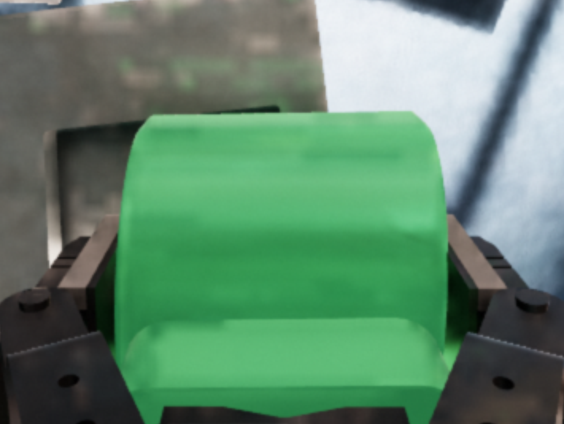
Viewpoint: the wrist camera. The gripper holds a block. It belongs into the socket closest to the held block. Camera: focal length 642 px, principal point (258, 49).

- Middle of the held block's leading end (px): (277, 234)
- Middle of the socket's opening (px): (167, 234)
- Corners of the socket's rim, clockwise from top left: (32, 132), (278, 104), (305, 339), (54, 364)
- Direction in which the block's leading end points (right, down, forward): [0.01, -0.11, 0.99]
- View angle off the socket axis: 17°
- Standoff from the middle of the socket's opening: 14.5 mm
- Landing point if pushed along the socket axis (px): (277, 221)
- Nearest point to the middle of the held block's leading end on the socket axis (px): (157, 248)

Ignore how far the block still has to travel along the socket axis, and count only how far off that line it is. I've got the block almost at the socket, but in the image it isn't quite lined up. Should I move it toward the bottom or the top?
bottom

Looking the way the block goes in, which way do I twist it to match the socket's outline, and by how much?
Counterclockwise, 5°

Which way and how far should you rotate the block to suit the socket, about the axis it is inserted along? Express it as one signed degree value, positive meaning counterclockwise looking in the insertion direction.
+5°

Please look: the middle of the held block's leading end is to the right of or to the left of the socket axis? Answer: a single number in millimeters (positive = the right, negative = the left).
30.2

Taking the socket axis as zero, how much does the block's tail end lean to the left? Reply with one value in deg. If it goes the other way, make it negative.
-1

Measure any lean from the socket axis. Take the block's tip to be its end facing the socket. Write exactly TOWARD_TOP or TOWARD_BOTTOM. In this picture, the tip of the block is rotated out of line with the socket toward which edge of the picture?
TOWARD_TOP

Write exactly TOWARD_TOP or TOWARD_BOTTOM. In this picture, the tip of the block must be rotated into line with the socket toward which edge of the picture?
TOWARD_BOTTOM
